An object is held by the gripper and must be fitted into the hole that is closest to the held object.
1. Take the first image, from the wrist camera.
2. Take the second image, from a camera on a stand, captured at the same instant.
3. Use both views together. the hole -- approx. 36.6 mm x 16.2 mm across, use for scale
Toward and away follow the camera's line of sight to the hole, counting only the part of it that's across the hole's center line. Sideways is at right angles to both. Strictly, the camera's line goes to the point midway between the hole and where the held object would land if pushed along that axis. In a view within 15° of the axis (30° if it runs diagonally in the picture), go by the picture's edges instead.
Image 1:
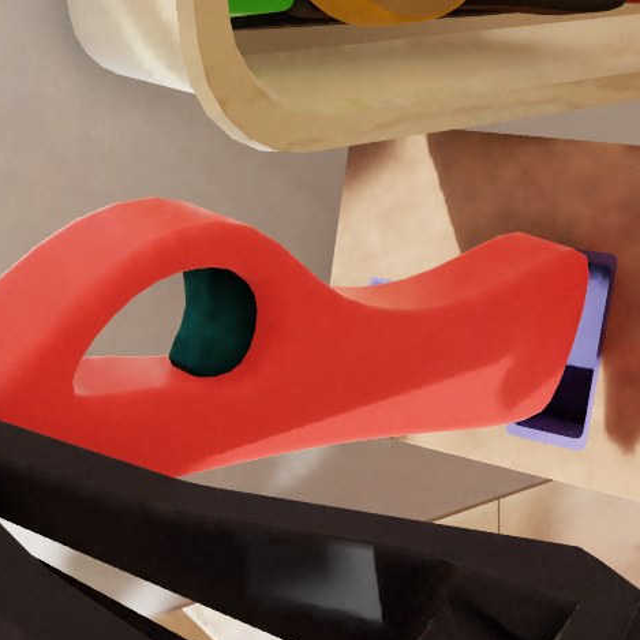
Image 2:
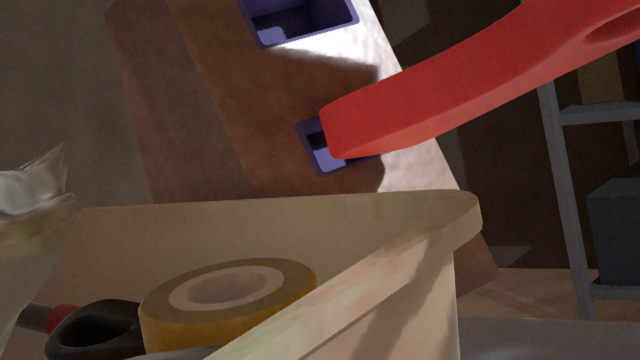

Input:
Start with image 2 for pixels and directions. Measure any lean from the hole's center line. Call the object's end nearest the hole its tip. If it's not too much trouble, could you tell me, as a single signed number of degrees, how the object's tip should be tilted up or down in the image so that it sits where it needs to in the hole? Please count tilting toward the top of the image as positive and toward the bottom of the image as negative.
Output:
-5.0°
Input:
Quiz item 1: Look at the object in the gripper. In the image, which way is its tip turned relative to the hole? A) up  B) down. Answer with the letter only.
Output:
A
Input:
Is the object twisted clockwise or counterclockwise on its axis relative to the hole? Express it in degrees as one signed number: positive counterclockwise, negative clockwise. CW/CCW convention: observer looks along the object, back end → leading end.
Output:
-8.5
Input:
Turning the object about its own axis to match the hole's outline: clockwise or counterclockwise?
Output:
Counterclockwise
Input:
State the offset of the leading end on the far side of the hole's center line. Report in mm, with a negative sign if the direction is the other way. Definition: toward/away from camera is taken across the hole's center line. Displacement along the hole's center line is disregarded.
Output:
-4.9
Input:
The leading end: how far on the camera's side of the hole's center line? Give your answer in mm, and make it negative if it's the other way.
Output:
4.9
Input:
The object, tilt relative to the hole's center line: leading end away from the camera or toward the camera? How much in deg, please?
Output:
Toward, 0.8 degrees
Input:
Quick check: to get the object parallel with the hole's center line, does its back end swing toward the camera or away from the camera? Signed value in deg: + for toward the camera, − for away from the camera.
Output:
0.8
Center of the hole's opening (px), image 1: (559, 347)
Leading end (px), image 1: (546, 324)
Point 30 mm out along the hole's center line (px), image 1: (499, 351)
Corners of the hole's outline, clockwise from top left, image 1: (538, 255), (611, 265), (581, 440), (510, 423)
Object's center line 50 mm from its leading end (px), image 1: (411, 333)
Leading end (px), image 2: (358, 133)
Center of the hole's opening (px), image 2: (357, 132)
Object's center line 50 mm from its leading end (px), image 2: (466, 77)
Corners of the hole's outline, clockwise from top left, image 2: (300, 124), (389, 94), (411, 140), (323, 173)
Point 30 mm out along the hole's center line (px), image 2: (411, 94)
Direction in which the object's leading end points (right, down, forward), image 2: [-0.54, 0.26, 0.80]
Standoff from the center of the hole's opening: 6.0 mm
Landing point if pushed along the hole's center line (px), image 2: (348, 140)
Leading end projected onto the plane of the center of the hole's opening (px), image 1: (557, 323)
